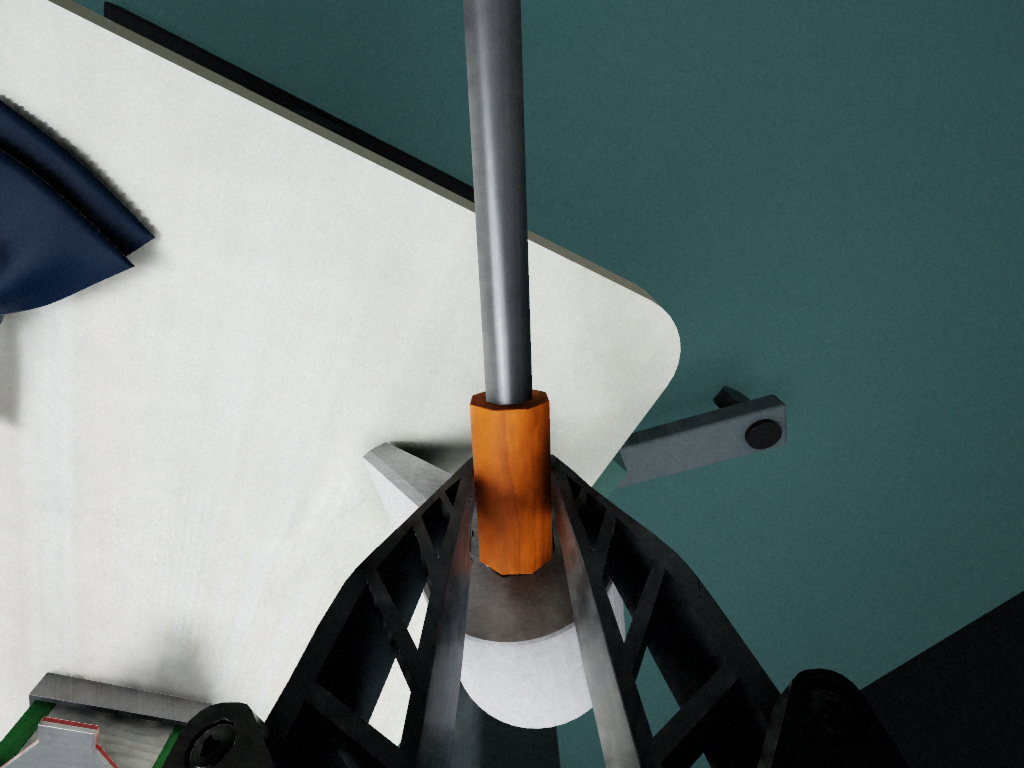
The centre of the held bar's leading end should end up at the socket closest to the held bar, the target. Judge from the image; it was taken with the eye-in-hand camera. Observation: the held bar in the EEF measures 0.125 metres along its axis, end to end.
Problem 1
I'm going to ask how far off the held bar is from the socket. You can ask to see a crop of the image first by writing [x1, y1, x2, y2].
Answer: [340, 330, 730, 720]
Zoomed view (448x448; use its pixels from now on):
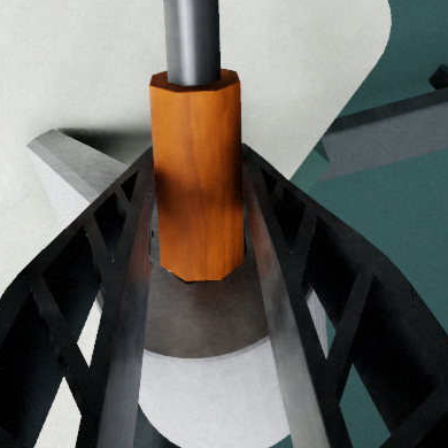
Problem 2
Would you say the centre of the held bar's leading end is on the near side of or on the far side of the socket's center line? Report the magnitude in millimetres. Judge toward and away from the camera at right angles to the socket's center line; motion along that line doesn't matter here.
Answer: near side, 7 mm
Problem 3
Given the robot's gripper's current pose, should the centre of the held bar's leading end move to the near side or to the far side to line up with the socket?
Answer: far side
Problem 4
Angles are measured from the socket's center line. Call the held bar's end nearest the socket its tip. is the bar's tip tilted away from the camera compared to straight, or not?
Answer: no
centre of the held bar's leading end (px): (202, 254)
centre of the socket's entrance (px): (203, 244)
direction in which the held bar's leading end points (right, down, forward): [0.04, 0.97, 0.25]
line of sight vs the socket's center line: 41 deg
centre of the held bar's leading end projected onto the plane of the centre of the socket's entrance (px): (205, 268)
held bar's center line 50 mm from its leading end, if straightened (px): (151, 48)
